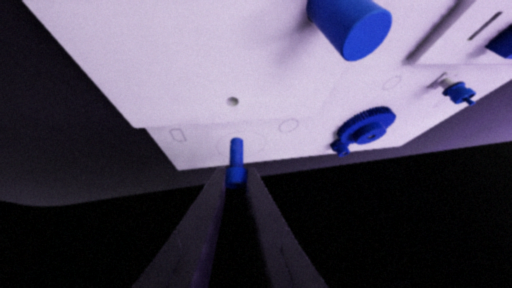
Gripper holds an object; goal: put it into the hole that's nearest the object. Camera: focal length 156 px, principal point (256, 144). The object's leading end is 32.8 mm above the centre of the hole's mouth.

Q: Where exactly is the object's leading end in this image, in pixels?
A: (236, 141)
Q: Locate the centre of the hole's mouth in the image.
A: (232, 102)
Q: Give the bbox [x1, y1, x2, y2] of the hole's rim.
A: [226, 97, 238, 106]
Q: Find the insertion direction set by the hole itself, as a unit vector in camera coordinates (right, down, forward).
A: [-0.17, -0.84, 0.52]
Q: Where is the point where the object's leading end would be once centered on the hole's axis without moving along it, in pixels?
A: (237, 139)
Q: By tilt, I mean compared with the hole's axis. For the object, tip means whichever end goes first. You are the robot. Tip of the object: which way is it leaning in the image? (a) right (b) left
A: a
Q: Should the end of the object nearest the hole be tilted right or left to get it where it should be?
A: left
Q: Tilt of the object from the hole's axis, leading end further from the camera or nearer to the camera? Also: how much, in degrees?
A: further, 1°
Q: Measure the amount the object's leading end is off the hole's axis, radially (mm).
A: 2 mm
